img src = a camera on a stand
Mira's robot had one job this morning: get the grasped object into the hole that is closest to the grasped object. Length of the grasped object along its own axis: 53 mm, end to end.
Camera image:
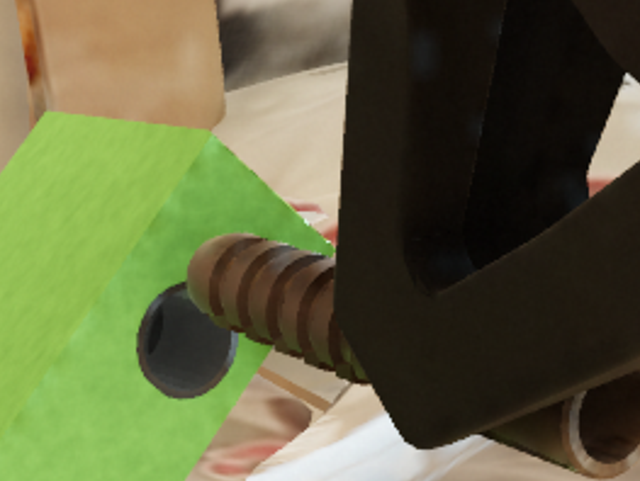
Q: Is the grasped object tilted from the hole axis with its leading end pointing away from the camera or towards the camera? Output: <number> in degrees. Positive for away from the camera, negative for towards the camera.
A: -3
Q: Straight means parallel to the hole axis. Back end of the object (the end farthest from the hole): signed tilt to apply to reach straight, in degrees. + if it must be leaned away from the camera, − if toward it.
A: -3°
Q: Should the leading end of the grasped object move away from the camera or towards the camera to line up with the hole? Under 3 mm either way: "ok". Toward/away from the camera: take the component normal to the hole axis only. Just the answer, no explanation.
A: away
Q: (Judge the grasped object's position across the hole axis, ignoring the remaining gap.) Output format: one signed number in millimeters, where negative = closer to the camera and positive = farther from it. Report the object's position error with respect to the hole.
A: -7.2
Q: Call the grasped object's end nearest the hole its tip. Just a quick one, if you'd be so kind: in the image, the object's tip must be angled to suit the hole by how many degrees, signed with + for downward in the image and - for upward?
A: +4°
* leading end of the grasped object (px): (217, 273)
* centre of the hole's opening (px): (188, 340)
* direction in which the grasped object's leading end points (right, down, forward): [-0.60, -0.11, 0.79]
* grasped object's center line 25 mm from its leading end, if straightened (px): (377, 307)
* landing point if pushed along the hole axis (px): (142, 257)
